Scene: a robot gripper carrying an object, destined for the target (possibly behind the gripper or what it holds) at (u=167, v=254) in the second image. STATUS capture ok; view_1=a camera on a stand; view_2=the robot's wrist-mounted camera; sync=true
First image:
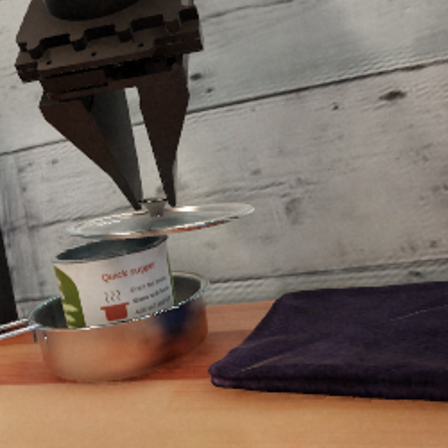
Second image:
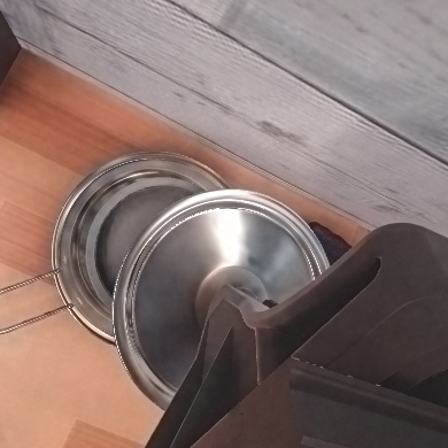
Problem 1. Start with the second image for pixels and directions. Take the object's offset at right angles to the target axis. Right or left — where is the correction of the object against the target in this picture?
Left

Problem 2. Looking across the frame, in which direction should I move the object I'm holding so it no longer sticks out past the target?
To the left.

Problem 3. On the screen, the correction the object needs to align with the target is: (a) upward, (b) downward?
(a) upward

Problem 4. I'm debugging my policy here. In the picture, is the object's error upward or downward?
Downward

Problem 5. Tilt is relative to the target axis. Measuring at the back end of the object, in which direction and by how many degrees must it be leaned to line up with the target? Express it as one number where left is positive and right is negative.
+3.8°

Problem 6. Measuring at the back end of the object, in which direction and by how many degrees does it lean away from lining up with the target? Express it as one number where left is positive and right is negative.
-3.8°
